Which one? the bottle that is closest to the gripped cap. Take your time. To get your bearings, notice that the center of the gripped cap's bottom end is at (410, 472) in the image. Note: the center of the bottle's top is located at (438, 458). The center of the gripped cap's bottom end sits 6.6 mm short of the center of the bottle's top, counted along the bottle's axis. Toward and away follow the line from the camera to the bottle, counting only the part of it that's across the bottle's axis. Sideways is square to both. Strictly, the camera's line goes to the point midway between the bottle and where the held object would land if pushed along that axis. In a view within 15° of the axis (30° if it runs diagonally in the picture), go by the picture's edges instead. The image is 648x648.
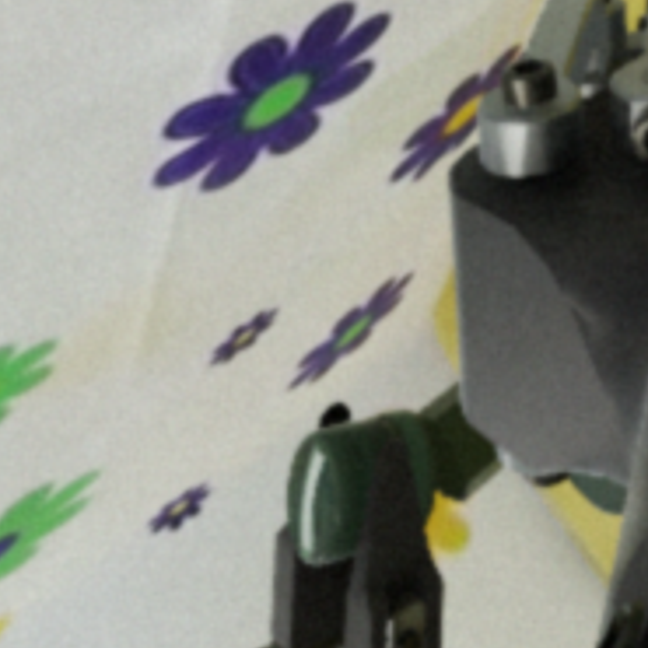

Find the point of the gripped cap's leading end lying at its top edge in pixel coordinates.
(400, 412)

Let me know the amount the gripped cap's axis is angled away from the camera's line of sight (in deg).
60°

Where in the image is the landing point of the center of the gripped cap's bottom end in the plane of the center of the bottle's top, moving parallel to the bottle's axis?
(430, 455)

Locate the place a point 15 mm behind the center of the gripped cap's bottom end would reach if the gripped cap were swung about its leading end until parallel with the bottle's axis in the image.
(363, 510)

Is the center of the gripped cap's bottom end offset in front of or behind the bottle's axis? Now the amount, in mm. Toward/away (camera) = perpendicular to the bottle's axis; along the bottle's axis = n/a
Can't tell exactly from this view: somewhere between 0.0 mm and 10.0 mm behind. A closer look or another angle would help.
